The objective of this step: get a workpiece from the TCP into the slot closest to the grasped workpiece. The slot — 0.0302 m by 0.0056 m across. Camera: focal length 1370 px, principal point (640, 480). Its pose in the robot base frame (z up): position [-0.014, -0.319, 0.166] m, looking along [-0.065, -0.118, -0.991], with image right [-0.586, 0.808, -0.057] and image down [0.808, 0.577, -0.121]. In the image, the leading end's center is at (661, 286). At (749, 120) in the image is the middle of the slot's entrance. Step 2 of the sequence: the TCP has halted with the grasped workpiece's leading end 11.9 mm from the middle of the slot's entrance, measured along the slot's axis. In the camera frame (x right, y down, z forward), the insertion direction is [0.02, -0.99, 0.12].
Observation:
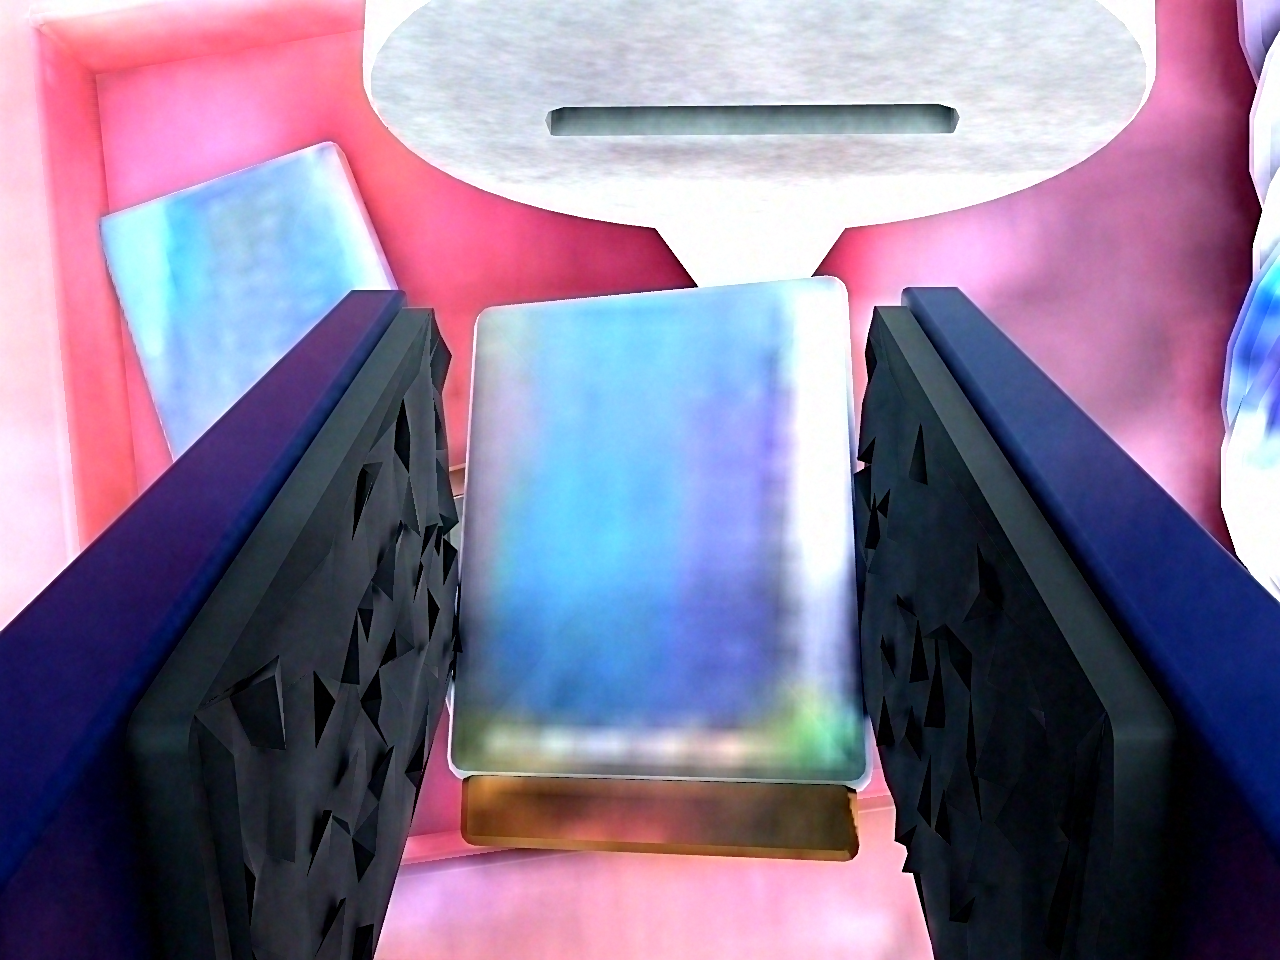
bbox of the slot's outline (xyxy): [547, 104, 959, 135]
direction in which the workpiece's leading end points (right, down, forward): [0.01, -0.95, 0.31]
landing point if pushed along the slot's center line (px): (665, 130)
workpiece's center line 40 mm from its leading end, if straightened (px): (648, 841)
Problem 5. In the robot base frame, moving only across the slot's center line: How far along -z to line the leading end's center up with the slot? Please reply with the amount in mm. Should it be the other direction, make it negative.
-2
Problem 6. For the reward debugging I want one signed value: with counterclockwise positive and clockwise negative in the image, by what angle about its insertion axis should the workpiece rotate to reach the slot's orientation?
-3°
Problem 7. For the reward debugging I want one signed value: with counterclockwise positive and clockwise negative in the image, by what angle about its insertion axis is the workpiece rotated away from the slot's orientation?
3°
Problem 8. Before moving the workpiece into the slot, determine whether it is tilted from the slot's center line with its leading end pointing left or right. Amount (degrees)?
left, 2°
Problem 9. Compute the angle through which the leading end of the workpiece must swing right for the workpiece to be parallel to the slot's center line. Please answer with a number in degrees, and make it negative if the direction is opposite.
2
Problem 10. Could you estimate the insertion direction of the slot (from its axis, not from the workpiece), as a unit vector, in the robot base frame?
[-0.82, -0.57, 0.00]
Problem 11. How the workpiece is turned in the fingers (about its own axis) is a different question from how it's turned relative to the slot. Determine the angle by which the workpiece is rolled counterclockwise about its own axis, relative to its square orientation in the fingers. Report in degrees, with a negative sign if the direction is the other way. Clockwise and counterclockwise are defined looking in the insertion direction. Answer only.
7
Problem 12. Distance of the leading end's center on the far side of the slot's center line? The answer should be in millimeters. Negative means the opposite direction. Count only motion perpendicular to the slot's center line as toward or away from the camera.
2
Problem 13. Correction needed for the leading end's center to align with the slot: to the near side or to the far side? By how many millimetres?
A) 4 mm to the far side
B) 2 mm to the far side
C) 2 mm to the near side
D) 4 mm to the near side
C
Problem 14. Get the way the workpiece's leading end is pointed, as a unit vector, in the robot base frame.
[-0.79, -0.58, -0.19]
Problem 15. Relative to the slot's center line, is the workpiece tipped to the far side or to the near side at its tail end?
near side
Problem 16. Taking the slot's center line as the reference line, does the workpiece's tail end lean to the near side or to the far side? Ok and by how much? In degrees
near side, 11°
